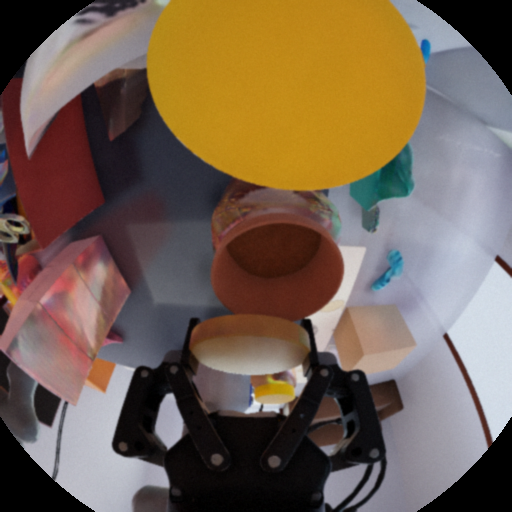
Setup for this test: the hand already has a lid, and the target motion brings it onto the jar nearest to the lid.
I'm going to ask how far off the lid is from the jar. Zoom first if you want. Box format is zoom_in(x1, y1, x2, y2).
zoom_in(80, 130, 390, 440)
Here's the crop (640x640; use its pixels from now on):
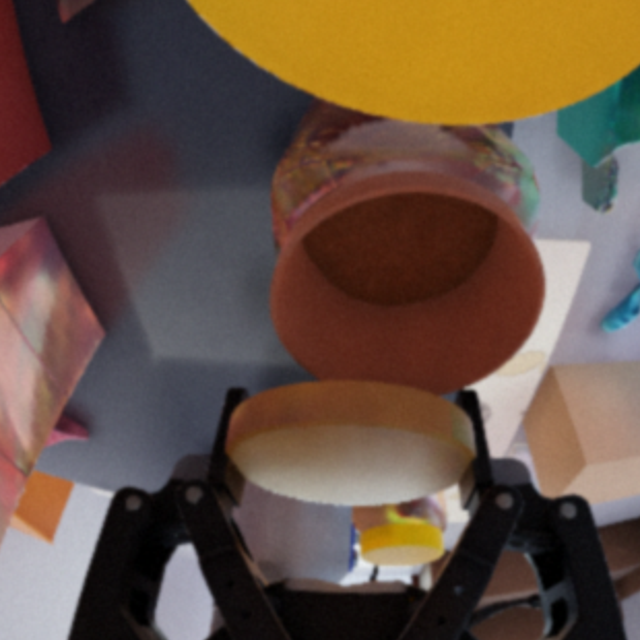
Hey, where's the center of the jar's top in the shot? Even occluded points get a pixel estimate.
[410, 315]
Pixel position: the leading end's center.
[351, 442]
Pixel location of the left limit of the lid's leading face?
[235, 437]
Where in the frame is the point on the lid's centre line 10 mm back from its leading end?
[350, 470]
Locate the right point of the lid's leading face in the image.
[471, 438]
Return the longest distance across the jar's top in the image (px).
277 px
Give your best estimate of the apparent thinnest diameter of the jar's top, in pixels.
213 px
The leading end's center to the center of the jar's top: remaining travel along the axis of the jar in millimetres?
9.2 mm
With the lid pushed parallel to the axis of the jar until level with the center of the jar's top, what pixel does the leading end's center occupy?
[351, 419]
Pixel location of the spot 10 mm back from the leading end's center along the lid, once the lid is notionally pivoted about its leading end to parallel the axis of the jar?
[350, 468]
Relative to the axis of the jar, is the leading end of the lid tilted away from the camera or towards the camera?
towards
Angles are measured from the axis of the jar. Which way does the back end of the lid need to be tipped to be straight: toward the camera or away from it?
The back end needs to be tipped toward the camera.
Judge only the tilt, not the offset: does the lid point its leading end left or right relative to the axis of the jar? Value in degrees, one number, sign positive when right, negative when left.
0
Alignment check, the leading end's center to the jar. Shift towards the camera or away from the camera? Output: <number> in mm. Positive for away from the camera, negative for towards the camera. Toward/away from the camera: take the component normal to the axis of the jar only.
-47.4
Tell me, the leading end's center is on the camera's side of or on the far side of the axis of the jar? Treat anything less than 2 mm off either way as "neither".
far side
